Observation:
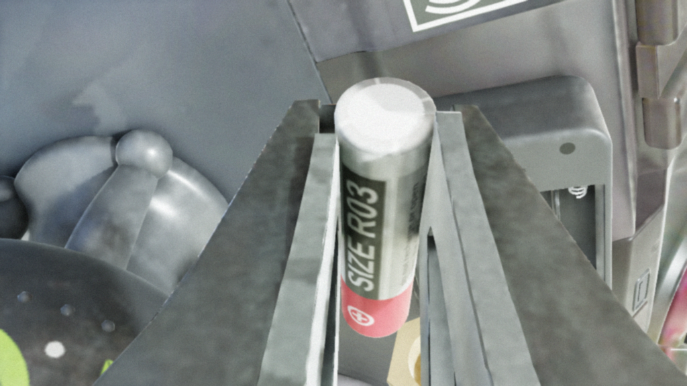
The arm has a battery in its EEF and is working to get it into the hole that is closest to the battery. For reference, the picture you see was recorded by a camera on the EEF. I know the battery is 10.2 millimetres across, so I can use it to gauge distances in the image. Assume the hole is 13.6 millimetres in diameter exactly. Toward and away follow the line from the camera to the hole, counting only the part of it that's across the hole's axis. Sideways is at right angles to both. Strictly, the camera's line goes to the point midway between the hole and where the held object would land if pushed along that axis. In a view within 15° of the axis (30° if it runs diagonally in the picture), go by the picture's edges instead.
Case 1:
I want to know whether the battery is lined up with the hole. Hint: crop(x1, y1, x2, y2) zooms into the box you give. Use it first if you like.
crop(200, 6, 580, 386)
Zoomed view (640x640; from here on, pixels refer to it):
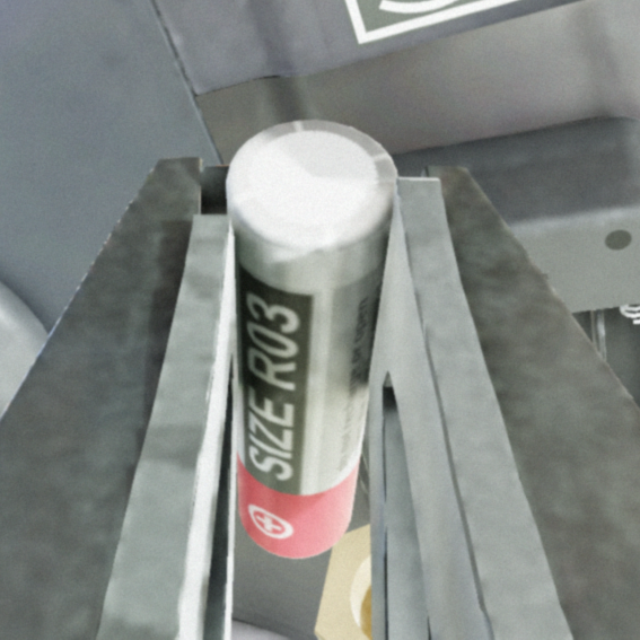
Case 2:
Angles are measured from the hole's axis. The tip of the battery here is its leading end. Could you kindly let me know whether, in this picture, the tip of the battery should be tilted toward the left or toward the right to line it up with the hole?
The tip should be tilted toward the right.
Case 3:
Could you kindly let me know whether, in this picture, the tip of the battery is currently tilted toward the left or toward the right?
The tip is tilted toward the left.
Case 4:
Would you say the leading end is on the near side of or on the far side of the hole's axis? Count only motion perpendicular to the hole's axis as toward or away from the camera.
Near side
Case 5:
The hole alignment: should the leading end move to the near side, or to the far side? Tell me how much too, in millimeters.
2 mm to the far side
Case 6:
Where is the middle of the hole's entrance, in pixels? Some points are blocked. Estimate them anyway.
[408, 594]
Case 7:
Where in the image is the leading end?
[294, 513]
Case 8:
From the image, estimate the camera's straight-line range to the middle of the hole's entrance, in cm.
13.3 cm
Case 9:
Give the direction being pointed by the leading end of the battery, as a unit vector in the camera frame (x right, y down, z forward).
[0.02, 0.59, 0.81]
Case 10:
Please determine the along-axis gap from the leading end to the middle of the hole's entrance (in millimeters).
33
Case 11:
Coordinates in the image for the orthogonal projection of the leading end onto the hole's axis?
[350, 464]
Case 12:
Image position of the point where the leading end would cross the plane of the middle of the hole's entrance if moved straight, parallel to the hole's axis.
[364, 635]
